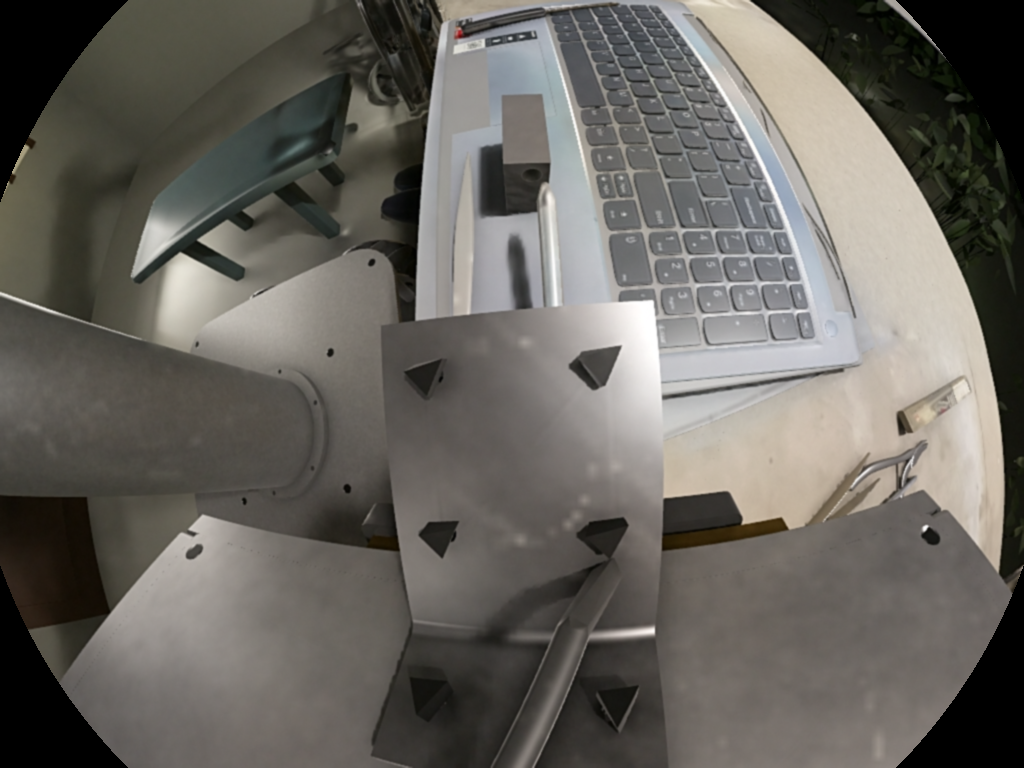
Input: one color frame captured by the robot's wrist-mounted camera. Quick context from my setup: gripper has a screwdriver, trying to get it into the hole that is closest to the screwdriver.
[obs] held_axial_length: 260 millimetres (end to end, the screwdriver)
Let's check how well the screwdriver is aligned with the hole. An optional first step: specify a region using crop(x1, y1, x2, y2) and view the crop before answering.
crop(460, 110, 610, 260)
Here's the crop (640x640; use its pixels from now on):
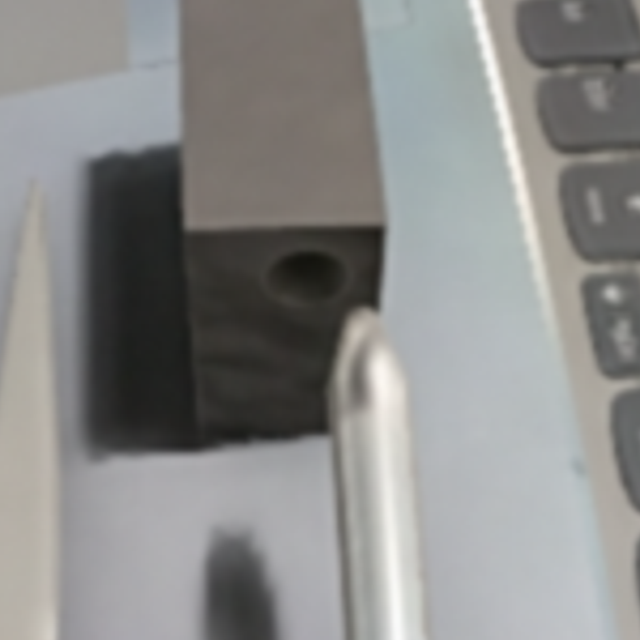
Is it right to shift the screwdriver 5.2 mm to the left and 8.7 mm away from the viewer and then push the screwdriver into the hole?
No. Tilt the screwdriver's rear end 11 deg toward the viewer, pivoting on its leading end. Then make that move, and guide it straight in.
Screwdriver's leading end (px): [361, 306]
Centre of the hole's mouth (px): [306, 278]
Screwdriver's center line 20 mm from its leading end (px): [376, 488]
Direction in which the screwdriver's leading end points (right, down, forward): [-0.04, -1.00, -0.02]
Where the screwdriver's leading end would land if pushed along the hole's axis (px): [353, 221]
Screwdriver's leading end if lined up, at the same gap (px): [313, 362]
